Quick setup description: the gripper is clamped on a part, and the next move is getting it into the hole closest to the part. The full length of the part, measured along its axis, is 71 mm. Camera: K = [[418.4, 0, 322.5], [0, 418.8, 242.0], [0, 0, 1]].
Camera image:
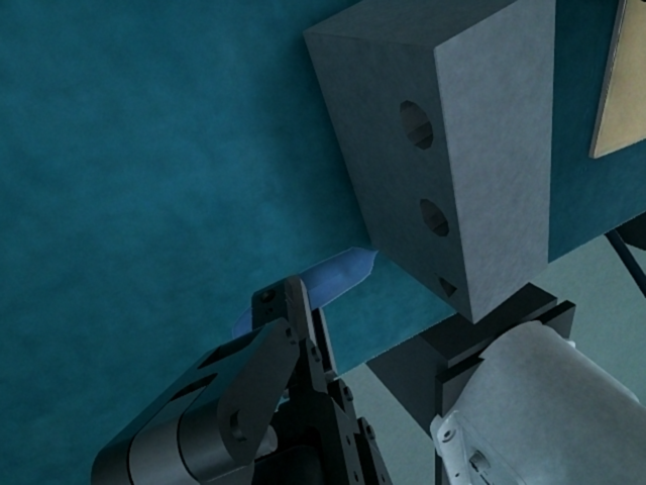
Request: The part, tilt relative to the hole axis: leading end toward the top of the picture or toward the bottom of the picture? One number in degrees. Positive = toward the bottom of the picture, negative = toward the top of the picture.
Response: 4.0

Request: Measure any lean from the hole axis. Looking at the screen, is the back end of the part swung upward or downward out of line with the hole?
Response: upward

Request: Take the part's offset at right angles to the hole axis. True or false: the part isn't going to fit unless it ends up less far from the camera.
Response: True

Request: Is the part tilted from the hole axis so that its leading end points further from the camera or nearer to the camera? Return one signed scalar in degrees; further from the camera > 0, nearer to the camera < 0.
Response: -10.8
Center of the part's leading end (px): x=379, y=250
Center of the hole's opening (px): x=433, y=218
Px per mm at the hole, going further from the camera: 1.1
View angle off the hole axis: 63.5 degrees
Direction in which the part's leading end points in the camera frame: [0.86, -0.50, 0.02]
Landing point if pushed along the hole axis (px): x=427, y=217
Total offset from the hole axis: 4.8 mm
